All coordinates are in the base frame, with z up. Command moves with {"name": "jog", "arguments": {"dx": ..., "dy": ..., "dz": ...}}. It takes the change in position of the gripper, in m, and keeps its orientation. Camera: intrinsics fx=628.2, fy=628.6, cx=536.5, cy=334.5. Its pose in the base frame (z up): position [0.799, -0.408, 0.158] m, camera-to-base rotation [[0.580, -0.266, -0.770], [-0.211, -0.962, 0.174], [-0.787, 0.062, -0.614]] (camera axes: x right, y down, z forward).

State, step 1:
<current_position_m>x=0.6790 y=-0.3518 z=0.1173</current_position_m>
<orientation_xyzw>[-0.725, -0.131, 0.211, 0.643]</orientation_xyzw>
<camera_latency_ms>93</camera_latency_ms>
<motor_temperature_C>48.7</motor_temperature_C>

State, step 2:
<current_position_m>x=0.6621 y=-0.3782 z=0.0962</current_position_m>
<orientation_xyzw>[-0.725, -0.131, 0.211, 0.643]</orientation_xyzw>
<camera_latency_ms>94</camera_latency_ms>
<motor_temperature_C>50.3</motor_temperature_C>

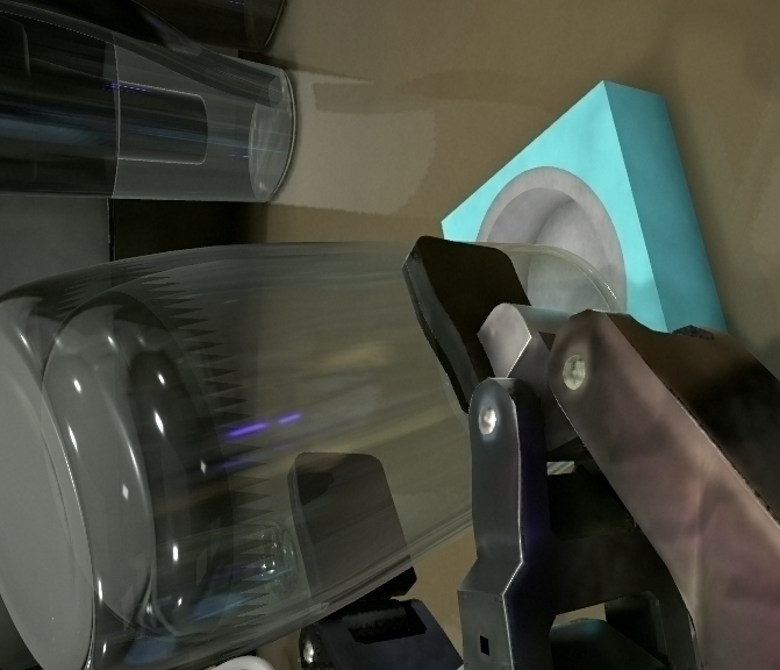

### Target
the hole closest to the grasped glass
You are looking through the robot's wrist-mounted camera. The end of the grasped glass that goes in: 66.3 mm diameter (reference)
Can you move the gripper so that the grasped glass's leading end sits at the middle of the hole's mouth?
{"name": "jog", "arguments": {"dx": -0.0154, "dy": 0.0229, "dz": -0.0155}}
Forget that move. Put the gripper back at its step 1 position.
{"name": "jog", "arguments": {"dx": 0.0169, "dy": 0.0264, "dz": 0.0211}}
